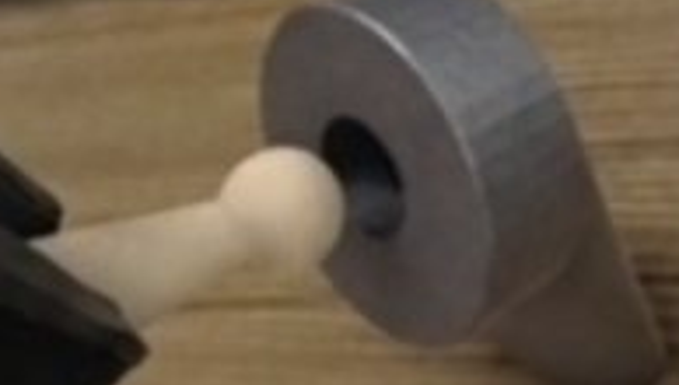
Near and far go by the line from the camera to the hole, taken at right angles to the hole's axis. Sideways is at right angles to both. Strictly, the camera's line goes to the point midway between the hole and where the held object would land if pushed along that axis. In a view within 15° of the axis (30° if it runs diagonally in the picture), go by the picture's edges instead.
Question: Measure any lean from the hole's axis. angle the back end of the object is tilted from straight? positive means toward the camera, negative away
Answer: -4°
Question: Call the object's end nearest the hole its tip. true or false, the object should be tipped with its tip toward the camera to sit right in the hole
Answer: false
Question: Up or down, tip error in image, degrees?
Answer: Down 4°
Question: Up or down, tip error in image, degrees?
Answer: Down 4°
